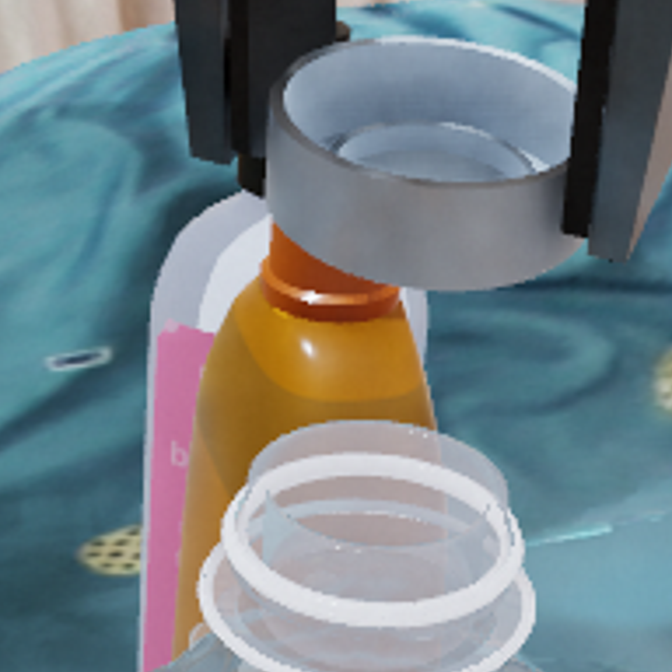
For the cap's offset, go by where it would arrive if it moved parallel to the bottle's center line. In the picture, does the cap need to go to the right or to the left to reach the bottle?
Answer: It needs to go to the left.

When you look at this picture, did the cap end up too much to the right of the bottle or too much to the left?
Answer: right

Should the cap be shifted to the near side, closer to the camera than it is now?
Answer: No

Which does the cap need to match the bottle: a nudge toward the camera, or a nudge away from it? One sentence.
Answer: It needs a nudge away from the camera.

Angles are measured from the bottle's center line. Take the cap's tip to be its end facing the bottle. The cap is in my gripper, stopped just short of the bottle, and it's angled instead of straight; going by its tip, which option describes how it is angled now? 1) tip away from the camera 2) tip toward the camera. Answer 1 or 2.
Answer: 1
